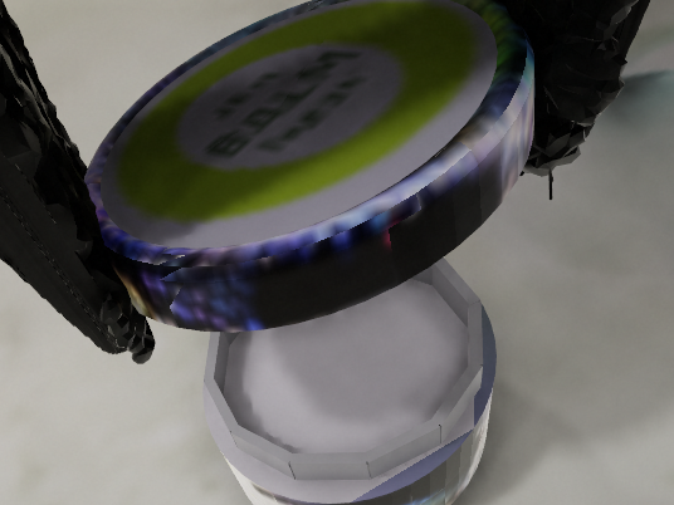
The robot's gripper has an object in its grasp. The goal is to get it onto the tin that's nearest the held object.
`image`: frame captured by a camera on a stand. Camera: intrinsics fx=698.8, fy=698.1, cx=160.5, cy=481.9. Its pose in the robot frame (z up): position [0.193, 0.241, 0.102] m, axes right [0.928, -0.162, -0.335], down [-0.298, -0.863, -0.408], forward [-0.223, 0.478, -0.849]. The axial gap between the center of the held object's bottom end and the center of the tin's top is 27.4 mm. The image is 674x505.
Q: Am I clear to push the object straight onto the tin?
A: Not yet. Tilt the object's rear end 11° toward the viewer, pivoting on its lower end. Then push it straight on.

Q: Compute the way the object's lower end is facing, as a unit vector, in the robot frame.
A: [0.01, -0.19, -0.98]

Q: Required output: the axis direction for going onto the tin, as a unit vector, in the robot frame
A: [0.00, 0.00, -1.00]

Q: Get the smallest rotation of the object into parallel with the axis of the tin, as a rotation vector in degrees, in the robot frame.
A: [11, 0, 0]

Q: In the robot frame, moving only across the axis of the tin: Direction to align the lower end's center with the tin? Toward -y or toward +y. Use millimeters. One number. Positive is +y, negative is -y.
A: -0.3

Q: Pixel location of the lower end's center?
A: (297, 175)

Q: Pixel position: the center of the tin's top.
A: (335, 342)

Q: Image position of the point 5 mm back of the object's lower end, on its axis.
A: (285, 126)

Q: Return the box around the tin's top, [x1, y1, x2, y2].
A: [205, 236, 483, 463]

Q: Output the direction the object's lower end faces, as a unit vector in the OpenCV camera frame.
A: [0.37, 0.56, 0.74]

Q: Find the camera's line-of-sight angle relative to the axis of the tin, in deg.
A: 36°

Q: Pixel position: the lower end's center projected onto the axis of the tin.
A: (300, 176)

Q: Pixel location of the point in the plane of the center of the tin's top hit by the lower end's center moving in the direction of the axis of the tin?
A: (333, 341)

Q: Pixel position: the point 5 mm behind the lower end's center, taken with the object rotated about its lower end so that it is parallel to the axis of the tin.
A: (288, 132)

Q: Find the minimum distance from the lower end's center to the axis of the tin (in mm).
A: 0.3 mm
